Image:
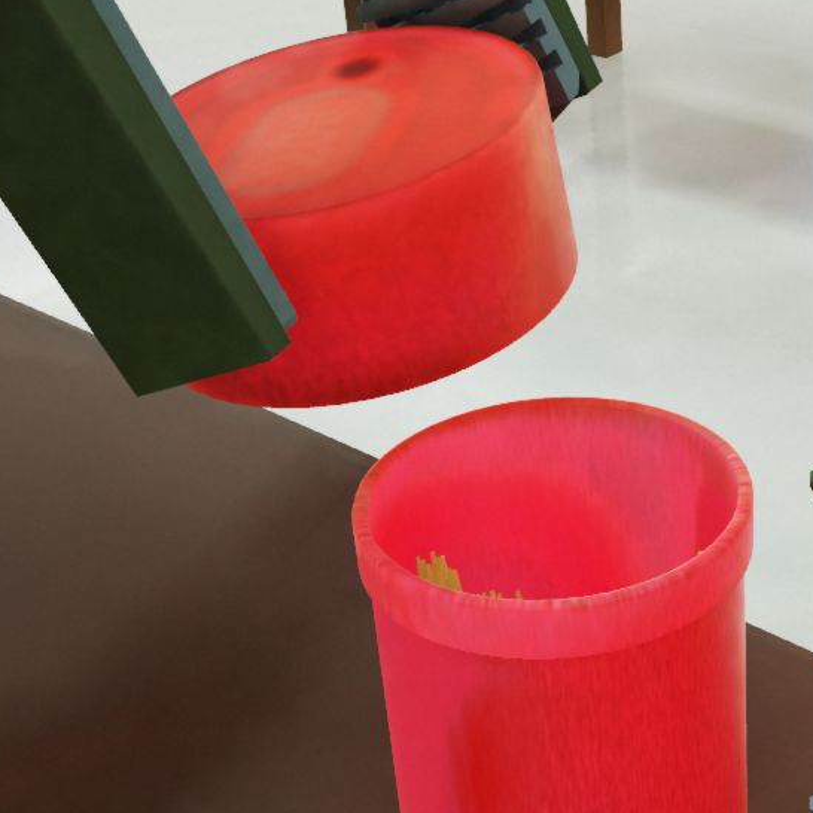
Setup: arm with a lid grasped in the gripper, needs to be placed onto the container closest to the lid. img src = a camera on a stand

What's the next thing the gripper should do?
Tilt the lid's top 6° right and 2° farther from the camera, pivoting on its bottom. Move the lid 19.5 mm right and 14.1 mm closer to the camera. Then push it straight on.
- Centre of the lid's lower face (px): [365, 289]
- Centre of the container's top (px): [550, 492]
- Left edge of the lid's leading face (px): [158, 332]
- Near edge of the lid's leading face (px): [369, 399]
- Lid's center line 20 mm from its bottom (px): [326, 135]
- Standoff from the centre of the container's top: 22.1 mm
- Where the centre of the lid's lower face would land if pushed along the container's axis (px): [385, 449]
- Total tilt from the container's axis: 7°
